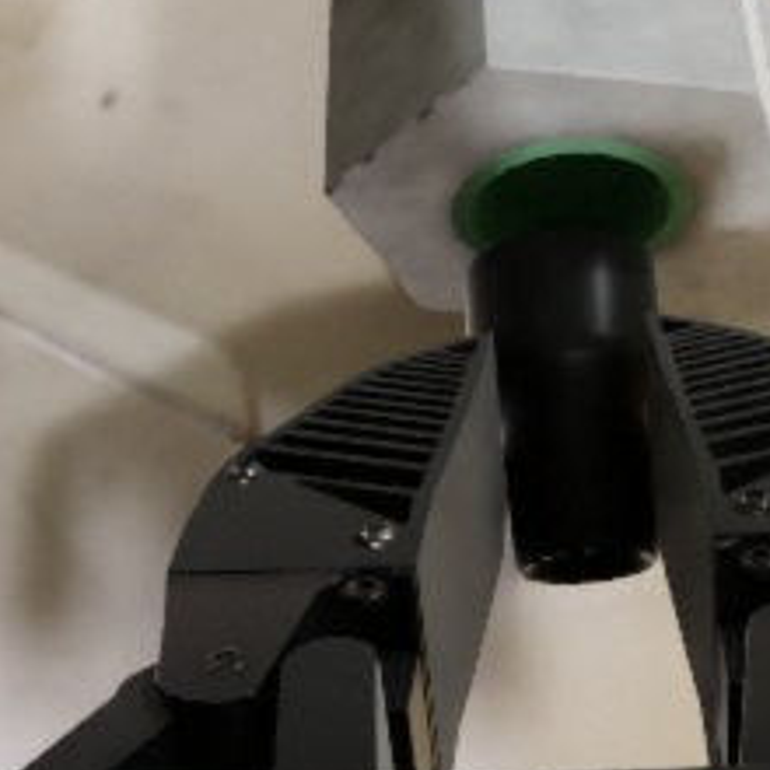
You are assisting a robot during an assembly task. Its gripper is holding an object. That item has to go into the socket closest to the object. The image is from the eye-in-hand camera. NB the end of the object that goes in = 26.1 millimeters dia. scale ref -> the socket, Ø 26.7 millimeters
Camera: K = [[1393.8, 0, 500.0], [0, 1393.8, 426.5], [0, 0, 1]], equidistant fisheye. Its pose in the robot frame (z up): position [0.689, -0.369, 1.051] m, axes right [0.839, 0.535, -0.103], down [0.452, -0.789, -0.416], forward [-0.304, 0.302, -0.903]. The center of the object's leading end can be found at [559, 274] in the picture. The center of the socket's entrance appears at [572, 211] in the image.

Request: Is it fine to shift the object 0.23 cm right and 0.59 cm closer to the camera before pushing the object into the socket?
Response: No. Swing the object's tail end 5.0° closer to the camera, pivoting on its leading end. Then make that move, and guide it straight in.
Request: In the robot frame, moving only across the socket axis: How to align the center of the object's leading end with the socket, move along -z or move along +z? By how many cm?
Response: +z, 0.58 cm
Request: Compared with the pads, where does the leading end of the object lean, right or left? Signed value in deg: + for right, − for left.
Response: -2.0
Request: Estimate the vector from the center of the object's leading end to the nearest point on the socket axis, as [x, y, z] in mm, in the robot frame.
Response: [2.0, 1.4, 5.8]
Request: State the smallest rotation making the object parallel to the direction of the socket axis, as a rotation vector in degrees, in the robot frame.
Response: [-4, -3, -1]
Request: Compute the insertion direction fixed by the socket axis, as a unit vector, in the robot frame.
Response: [-0.57, 0.82, 0.00]
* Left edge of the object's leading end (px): [463, 284]
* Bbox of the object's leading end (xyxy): [463, 228, 655, 315]
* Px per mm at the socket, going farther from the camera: 4.1
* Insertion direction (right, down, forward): [-0.04, -0.91, 0.42]
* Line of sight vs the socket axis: 56.4°
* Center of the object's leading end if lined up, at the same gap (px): [575, 250]
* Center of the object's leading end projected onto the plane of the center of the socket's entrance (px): [556, 235]
